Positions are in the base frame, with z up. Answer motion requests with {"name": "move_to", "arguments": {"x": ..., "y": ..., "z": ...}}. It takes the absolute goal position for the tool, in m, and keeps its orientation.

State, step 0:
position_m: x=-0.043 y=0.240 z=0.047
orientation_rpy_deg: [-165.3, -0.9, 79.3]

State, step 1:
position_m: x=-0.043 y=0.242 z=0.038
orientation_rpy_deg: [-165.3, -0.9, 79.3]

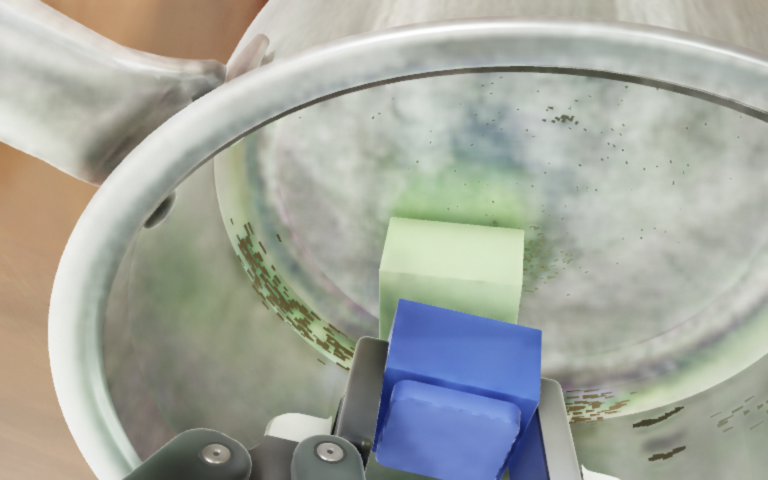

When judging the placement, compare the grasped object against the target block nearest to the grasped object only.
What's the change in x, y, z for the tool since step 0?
x=0.000 y=0.002 z=-0.009

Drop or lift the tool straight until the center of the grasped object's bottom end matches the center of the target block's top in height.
{"name": "move_to", "arguments": {"x": -0.043, "y": 0.242, "z": 0.032}}

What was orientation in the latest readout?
[-165.3, -0.9, 79.3]
